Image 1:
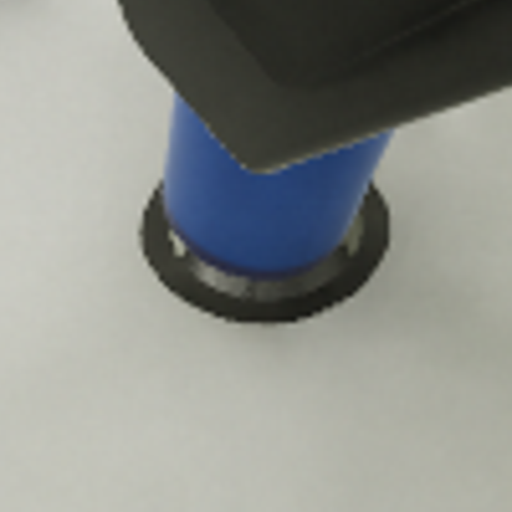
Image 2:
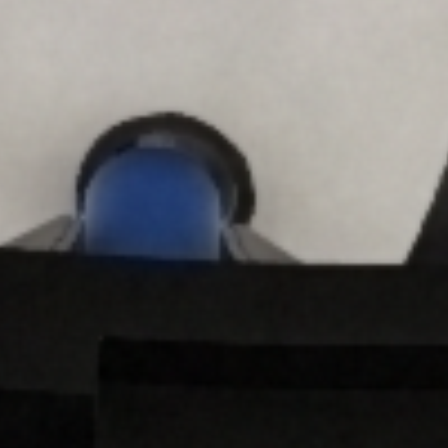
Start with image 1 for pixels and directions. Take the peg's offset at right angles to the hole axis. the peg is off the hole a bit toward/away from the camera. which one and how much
toward, 1.5 mm

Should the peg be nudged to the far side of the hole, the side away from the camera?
Yes

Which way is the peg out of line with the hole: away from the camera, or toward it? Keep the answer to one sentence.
It is out of line toward the camera.

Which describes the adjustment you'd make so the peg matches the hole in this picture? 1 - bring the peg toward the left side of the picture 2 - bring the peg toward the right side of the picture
2

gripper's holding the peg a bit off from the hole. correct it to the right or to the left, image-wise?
to the right

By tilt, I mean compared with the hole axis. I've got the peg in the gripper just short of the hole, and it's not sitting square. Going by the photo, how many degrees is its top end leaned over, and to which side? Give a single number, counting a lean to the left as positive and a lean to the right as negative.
-9.6°

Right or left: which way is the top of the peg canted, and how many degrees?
Right, 9.6 degrees

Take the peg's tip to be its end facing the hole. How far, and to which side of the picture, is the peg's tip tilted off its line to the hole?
9.6° to the left

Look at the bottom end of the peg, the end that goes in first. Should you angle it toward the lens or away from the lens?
toward

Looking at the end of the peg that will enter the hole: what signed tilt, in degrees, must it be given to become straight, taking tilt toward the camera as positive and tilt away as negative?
7.4°
